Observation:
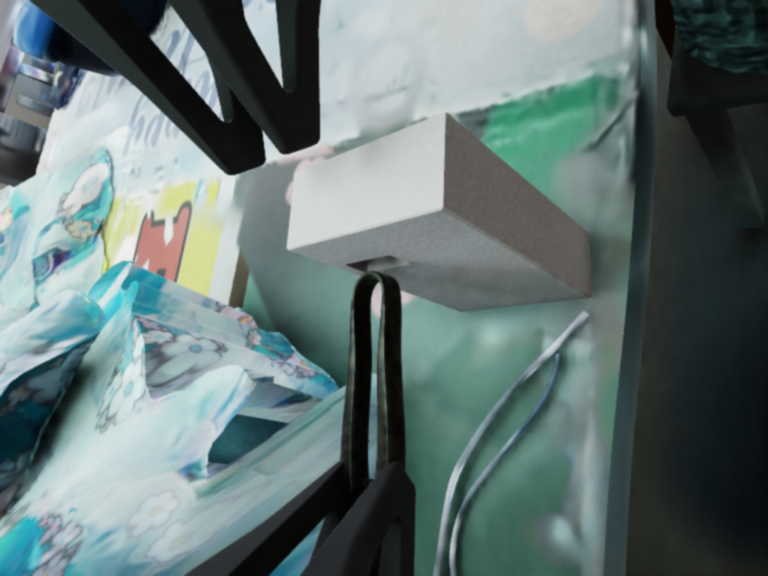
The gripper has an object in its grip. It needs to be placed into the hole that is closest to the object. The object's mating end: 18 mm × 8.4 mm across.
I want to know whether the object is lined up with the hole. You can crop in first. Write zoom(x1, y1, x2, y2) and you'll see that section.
zoom(230, 180, 530, 480)
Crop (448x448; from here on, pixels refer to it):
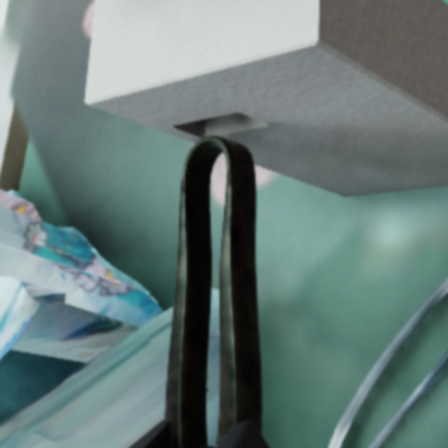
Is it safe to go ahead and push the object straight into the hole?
Not yet. Roll the object 3.9° clockwise, as seen from its back end. Then guide it straight in.
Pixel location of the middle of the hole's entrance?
[220, 126]
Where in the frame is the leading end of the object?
[218, 138]
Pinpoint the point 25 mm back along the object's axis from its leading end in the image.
[216, 244]
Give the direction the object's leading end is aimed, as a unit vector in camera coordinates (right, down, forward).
[0.02, -0.97, 0.22]
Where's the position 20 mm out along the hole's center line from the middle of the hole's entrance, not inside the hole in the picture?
[215, 209]
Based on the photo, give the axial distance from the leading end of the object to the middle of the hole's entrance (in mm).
3.0
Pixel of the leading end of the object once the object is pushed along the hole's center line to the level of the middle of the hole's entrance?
[219, 126]
